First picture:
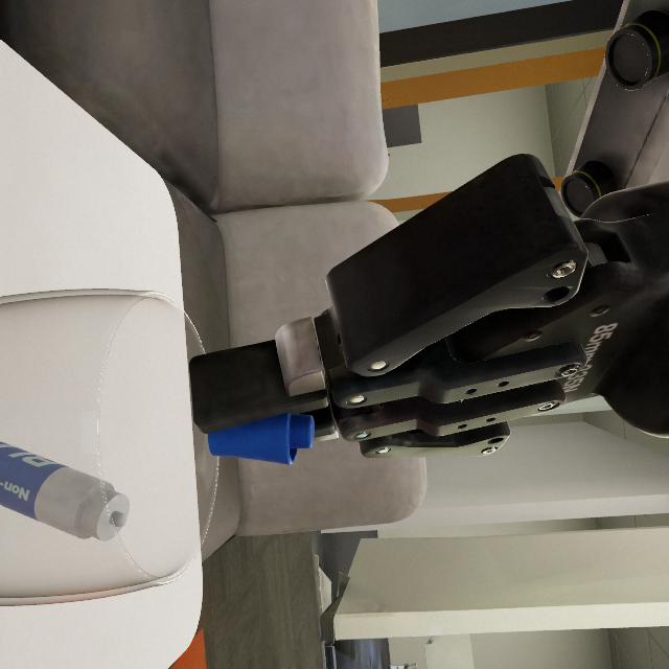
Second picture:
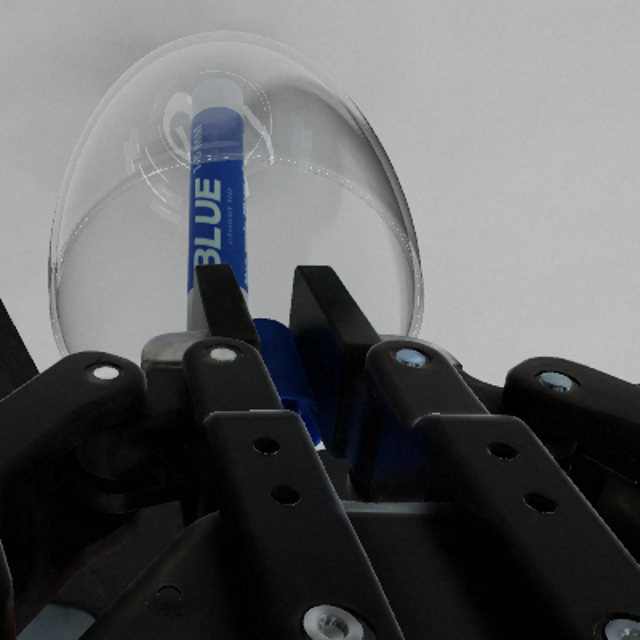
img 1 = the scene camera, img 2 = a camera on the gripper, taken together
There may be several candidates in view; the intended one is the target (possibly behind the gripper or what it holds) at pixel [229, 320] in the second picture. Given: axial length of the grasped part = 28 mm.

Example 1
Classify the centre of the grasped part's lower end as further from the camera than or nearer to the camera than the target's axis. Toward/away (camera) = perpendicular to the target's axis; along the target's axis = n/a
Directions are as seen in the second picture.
nearer

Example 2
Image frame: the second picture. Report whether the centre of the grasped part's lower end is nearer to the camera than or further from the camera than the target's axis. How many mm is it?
0.9 mm nearer

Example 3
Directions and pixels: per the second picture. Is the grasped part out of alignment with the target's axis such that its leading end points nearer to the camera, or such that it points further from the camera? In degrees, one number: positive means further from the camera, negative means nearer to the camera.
-6

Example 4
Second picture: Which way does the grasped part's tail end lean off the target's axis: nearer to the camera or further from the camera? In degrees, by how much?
6° further

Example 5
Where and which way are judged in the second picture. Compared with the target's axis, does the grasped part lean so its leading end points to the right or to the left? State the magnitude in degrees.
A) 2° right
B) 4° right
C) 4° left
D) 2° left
C

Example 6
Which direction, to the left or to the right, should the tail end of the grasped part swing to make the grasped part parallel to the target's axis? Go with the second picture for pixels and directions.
left
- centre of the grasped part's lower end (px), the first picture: (215, 428)
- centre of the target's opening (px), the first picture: (171, 431)
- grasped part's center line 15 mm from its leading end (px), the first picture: (266, 430)
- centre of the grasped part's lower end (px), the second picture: (256, 346)
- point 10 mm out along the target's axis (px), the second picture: (231, 347)
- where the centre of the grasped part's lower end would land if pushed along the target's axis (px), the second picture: (252, 314)
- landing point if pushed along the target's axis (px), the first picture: (179, 431)

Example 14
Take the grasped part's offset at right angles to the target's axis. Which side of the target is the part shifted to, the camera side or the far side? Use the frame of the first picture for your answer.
The far side, 5.2 mm.

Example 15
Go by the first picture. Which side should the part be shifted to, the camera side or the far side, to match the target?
The camera side, 5.2 mm.
